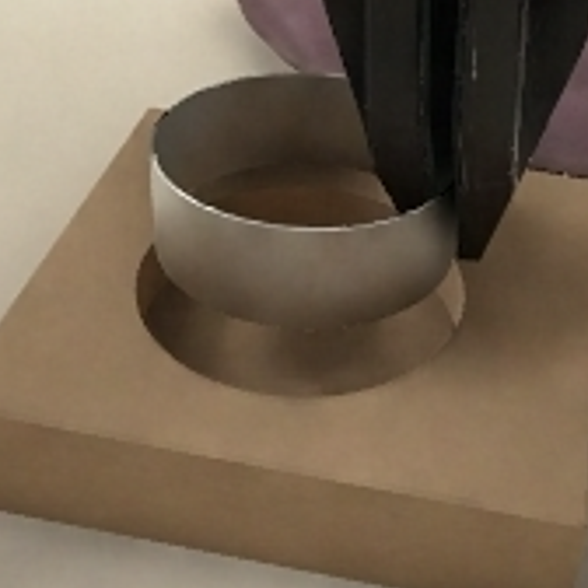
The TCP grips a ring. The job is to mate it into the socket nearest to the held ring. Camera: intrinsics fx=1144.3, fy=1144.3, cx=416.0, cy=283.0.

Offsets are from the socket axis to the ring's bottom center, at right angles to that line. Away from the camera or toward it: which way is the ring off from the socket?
away
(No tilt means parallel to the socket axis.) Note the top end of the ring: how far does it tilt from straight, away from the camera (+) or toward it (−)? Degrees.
3.4°
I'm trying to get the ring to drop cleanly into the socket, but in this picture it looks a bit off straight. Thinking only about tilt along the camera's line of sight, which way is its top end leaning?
Away from the camera
